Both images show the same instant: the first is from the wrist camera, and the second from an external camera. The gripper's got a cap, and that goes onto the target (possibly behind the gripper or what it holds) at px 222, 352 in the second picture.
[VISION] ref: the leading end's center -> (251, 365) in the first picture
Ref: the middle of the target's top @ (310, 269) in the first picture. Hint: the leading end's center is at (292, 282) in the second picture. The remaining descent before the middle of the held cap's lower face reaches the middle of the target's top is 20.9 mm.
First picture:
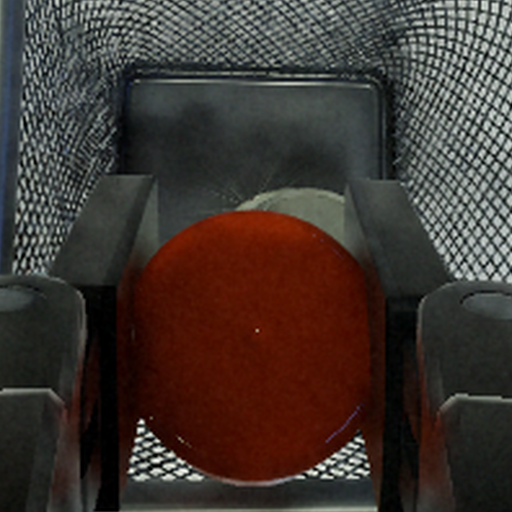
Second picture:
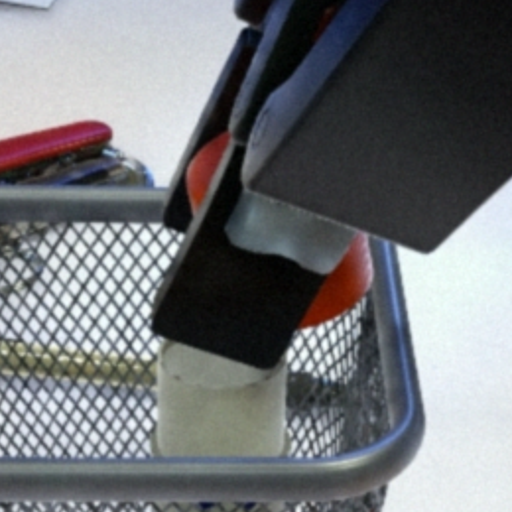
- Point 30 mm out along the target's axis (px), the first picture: (352, 267)
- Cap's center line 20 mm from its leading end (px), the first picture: (253, 342)
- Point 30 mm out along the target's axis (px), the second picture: (223, 203)
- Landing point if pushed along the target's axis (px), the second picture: (288, 387)
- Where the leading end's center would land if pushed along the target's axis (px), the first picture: (236, 352)
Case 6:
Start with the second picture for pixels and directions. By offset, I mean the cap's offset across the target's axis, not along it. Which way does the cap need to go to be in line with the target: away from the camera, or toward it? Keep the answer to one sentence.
It needs to go away from the camera.
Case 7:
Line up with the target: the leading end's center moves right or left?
Left
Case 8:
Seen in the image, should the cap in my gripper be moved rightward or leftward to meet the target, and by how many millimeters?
Leftward, 11.9 mm
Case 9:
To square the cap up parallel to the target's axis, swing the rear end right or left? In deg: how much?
Right, 11.4°
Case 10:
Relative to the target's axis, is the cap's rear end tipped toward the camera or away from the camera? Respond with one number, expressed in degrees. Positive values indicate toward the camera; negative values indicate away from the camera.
5.8
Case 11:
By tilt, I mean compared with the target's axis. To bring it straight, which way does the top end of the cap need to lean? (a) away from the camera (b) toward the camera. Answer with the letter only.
a
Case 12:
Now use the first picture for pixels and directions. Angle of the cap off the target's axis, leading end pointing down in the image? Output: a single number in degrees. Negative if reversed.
11.5
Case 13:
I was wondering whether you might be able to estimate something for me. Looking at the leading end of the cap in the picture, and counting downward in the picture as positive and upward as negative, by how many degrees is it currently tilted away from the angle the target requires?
+11.5°
